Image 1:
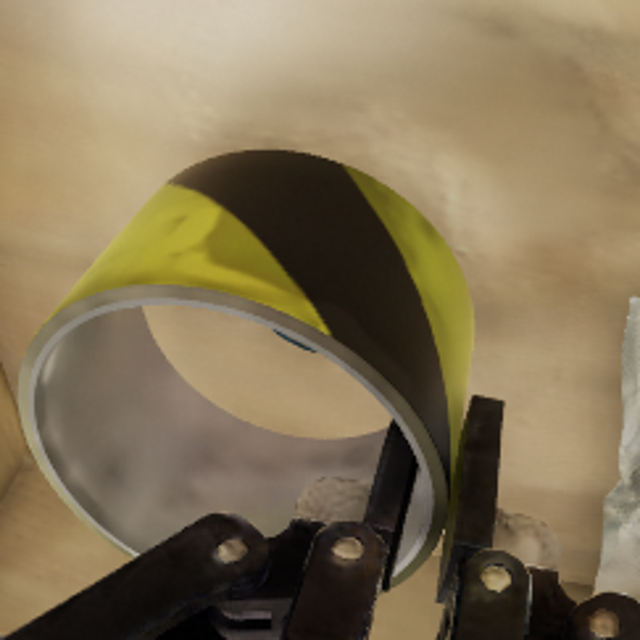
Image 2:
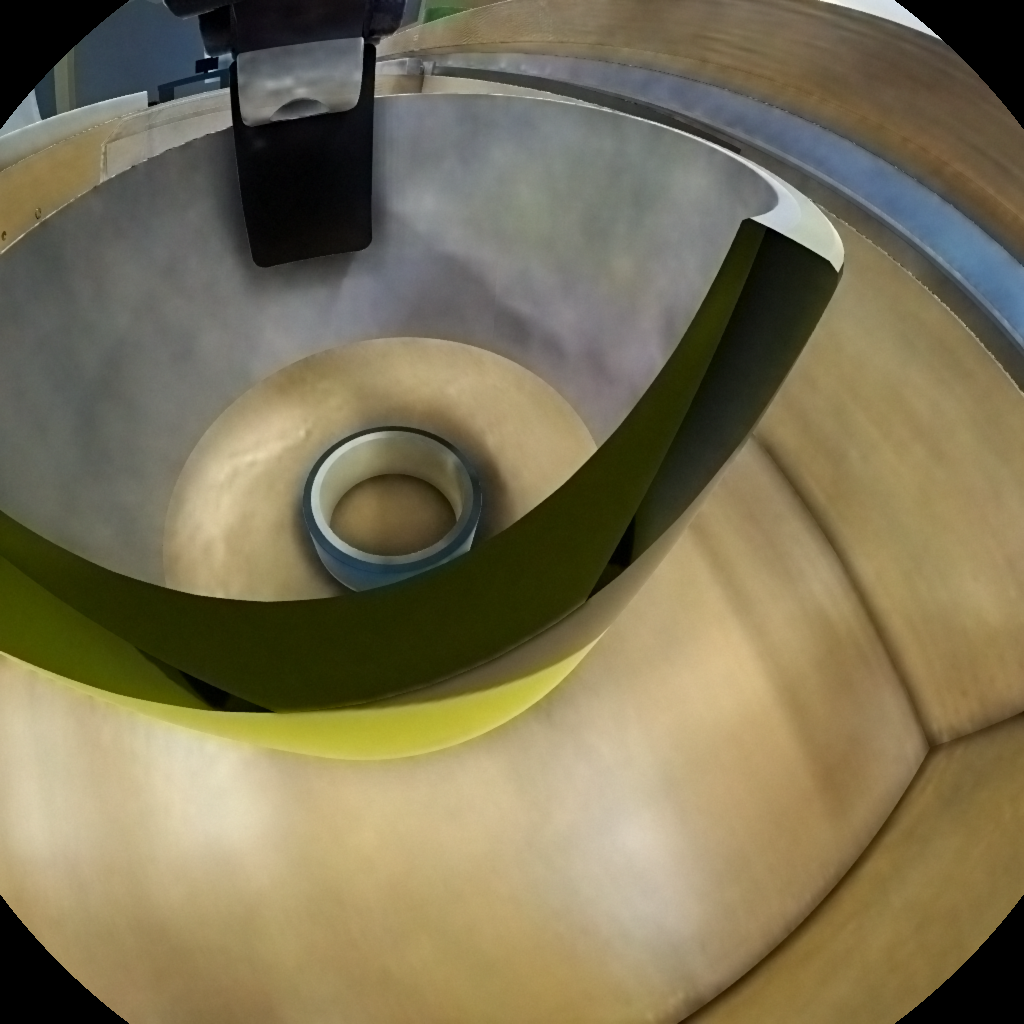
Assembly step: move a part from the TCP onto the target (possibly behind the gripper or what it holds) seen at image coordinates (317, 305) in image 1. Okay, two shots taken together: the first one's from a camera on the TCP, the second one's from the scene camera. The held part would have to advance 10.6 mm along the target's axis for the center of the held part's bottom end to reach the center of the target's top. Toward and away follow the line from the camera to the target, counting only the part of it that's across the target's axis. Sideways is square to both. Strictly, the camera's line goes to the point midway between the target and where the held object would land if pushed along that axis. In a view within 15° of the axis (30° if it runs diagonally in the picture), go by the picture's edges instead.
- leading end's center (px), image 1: (290, 317)
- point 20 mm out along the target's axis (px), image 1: (294, 361)
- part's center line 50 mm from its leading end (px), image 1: (222, 468)
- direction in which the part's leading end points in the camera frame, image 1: [0.18, -0.55, 0.81]
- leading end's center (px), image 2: (369, 475)
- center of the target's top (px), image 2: (391, 490)
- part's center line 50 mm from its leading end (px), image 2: (300, 147)
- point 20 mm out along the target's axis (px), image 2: (389, 413)
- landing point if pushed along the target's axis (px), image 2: (372, 511)
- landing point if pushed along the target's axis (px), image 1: (303, 288)
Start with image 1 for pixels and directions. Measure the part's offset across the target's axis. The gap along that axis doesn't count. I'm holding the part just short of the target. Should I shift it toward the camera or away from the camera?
I should shift it away from the camera.
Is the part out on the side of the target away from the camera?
No
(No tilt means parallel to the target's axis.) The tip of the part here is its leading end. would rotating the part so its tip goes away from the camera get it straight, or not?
no
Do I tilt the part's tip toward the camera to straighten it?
Yes.
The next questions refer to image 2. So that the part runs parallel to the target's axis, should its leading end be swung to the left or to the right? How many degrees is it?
left, 7°
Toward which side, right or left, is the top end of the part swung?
left
